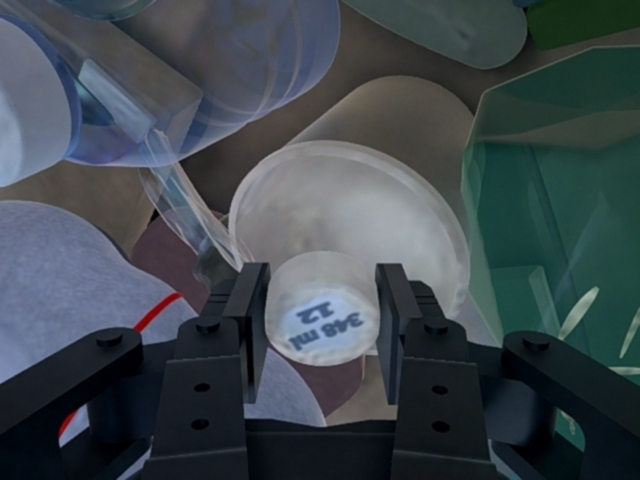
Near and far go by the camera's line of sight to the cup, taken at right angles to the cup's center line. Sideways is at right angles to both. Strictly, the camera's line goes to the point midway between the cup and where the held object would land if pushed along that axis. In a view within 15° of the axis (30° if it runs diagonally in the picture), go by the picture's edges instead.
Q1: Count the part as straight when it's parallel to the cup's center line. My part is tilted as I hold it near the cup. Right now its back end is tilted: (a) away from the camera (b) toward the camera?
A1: b
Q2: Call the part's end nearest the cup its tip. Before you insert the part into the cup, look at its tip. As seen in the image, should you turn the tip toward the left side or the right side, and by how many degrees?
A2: The right side, 19 degrees
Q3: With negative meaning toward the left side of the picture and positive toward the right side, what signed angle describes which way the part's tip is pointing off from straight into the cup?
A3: -19°
